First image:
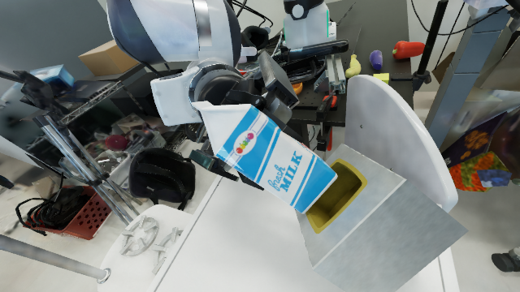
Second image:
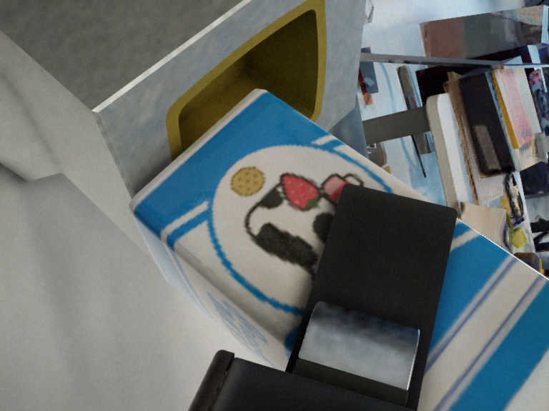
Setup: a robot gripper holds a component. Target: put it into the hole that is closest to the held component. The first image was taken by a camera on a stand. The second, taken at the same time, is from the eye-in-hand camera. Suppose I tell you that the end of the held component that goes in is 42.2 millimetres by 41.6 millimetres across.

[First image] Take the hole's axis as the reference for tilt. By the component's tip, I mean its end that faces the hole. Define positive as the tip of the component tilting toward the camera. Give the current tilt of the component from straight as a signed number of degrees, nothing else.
-3
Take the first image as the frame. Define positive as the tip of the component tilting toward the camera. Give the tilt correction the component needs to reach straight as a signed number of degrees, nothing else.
3
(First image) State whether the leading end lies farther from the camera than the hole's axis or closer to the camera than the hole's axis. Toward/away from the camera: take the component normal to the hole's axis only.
farther
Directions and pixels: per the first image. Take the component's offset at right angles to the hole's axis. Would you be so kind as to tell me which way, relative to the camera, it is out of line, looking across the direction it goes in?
Away from the camera
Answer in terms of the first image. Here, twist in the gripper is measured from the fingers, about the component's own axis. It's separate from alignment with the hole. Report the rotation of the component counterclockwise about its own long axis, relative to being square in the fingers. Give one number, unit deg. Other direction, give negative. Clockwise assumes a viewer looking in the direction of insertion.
-1
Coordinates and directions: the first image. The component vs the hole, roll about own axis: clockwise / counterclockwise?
counterclockwise
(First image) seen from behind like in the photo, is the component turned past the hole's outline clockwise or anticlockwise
anticlockwise
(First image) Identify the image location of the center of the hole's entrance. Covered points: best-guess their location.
(328, 191)
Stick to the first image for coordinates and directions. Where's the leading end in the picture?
(313, 184)
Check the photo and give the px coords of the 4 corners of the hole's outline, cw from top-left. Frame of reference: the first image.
(337, 159), (366, 182), (317, 232), (302, 197)
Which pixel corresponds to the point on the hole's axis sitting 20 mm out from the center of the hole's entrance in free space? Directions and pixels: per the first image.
(307, 175)
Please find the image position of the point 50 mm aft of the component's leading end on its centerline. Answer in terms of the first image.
(263, 148)
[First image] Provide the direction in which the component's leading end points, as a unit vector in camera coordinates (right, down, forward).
[0.79, 0.58, 0.19]
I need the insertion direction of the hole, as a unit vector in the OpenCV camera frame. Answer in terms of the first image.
[0.79, 0.59, 0.14]
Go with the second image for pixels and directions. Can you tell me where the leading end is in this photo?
(206, 186)
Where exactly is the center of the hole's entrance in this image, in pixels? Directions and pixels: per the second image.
(255, 114)
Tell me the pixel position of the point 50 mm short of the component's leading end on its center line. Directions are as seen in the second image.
(380, 321)
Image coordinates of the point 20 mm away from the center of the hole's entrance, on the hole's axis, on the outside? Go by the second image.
(319, 163)
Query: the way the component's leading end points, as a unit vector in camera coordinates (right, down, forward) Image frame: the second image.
[-0.74, -0.56, 0.36]
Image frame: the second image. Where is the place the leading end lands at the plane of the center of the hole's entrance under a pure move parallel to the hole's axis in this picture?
(199, 180)
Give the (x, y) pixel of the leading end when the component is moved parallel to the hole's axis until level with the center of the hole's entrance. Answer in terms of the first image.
(315, 186)
